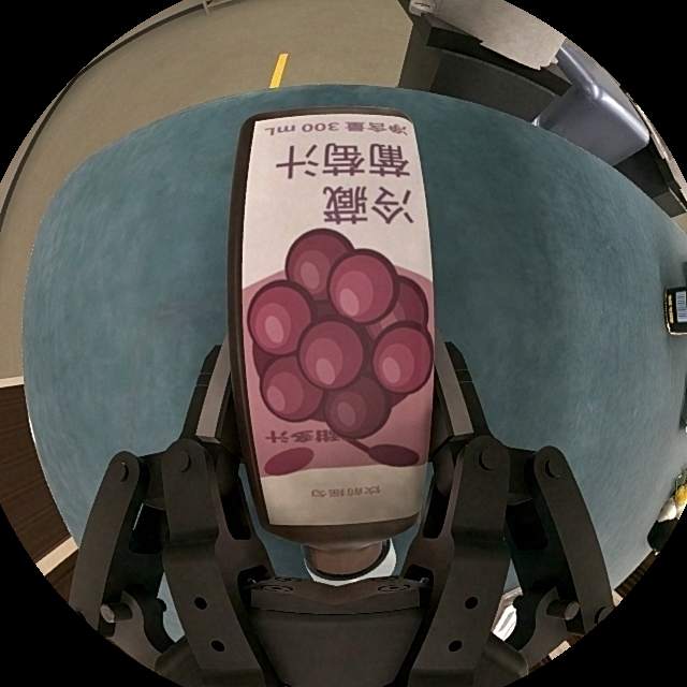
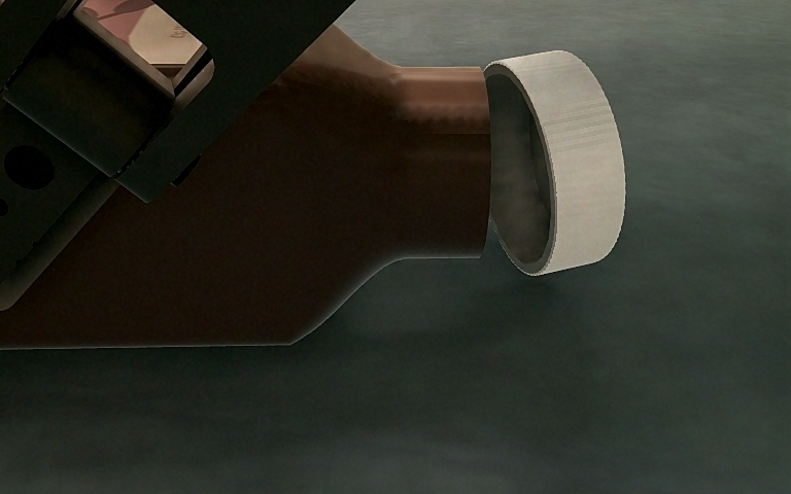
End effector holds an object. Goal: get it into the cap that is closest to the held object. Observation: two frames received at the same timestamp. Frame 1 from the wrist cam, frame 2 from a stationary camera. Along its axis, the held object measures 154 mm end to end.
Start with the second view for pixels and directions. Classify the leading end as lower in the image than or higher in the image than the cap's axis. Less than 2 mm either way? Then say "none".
higher
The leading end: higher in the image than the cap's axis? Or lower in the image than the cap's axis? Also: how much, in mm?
2.4 mm higher
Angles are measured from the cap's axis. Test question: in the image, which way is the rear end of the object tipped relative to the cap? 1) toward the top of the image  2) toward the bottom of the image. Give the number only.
1
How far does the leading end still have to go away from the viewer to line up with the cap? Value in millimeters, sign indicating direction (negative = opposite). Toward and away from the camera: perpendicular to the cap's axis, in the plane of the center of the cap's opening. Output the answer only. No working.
+1.8
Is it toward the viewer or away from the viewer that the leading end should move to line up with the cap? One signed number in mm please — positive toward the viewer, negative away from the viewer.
-1.8
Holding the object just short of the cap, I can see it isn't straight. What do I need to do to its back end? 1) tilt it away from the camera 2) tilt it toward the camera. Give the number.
2
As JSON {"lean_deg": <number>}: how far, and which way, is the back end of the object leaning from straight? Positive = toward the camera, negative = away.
{"lean_deg": -10}
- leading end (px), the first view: (341, 543)
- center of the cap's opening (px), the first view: (346, 548)
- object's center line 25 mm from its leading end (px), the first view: (339, 503)
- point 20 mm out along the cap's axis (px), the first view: (333, 518)
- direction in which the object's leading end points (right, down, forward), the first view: [0.03, 0.99, 0.10]
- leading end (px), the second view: (477, 163)
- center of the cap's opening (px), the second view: (510, 170)
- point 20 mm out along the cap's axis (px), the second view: (407, 190)
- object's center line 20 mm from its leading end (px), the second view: (367, 164)
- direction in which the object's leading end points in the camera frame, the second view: [1.00, -0.01, 0.04]
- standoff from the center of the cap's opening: 6.6 mm
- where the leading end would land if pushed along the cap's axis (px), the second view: (511, 156)
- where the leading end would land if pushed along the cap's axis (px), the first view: (345, 553)
